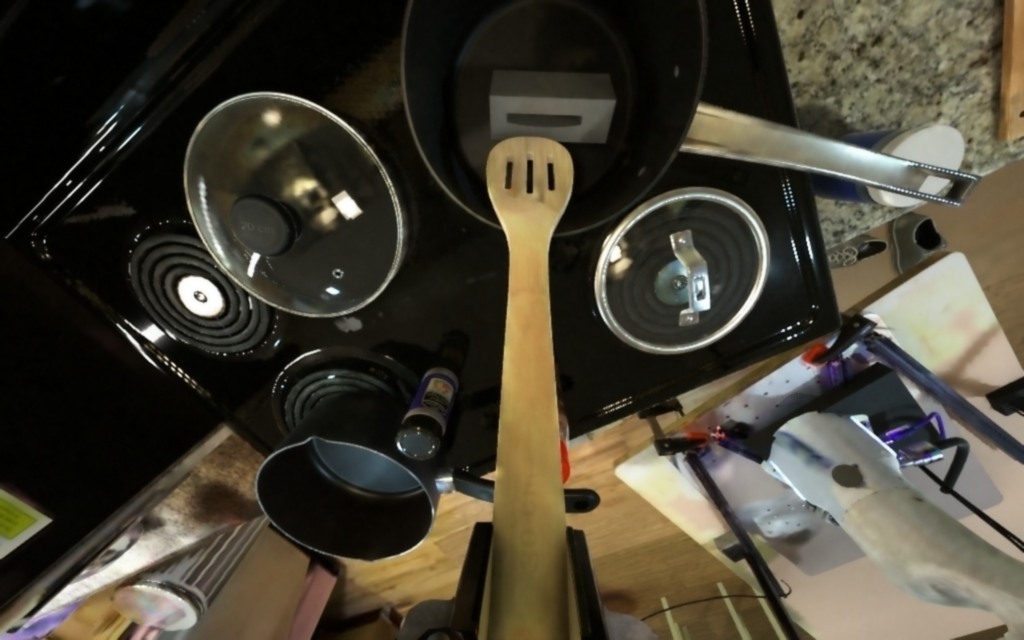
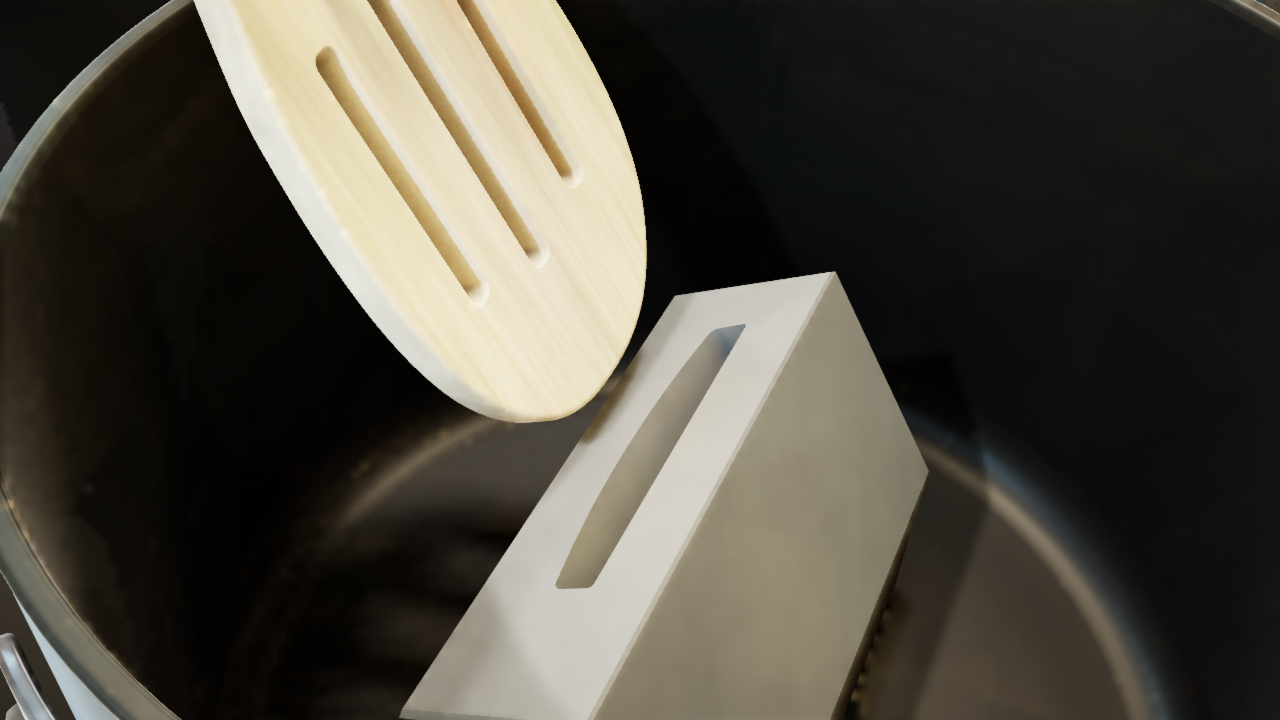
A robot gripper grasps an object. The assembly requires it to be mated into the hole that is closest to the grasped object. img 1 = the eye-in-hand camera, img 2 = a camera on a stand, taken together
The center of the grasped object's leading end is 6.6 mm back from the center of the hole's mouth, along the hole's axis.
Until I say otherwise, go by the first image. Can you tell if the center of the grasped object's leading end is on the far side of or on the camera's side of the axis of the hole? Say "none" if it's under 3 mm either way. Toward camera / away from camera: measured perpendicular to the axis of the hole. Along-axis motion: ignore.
Far side
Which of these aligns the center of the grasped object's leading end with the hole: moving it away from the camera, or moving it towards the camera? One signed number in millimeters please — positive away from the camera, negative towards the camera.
-9.6
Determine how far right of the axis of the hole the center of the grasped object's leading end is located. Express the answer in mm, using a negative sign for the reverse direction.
-10.0
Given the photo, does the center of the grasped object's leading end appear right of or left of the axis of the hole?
Left
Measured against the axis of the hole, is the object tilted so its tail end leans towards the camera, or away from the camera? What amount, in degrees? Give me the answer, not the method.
Towards, 0.5°
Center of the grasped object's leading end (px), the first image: (530, 139)
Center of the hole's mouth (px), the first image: (543, 120)
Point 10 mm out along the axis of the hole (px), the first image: (544, 127)
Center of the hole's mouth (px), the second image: (651, 445)
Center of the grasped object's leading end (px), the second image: (600, 375)
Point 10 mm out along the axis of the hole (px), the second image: (619, 392)
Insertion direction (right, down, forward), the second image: [0.44, 0.77, 0.46]
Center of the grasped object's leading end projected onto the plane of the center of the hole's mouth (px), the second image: (620, 409)
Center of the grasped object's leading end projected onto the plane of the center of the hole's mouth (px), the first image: (530, 135)
